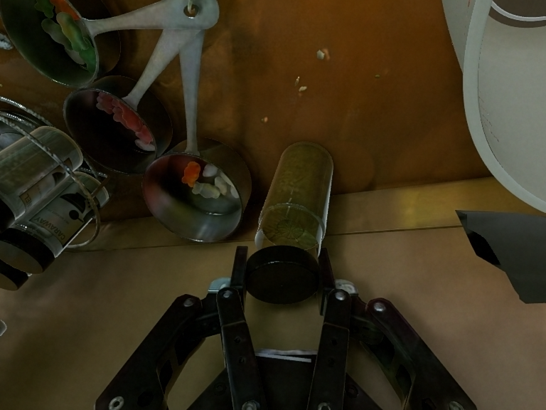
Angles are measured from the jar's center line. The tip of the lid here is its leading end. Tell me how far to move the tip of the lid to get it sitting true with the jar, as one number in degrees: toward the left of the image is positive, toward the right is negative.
-12°
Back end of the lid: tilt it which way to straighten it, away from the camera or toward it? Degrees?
Away from the camera, 2°
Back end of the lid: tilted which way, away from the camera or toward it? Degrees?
Toward the camera, 2°
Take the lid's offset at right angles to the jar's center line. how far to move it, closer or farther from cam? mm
closer, 14.2 mm
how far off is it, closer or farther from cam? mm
farther, 14.2 mm
